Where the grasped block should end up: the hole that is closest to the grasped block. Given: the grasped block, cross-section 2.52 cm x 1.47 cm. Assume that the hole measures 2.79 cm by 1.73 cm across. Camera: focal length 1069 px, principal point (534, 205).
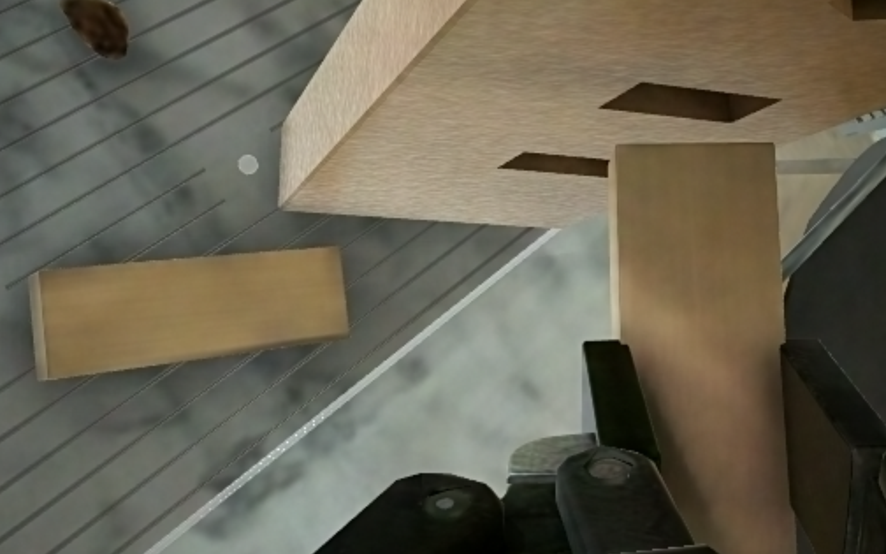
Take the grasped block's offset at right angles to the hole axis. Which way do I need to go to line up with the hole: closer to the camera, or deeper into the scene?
Deeper into the scene.

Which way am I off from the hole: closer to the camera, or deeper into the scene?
Closer to the camera.

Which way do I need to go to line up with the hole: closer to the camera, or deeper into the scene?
Deeper into the scene.
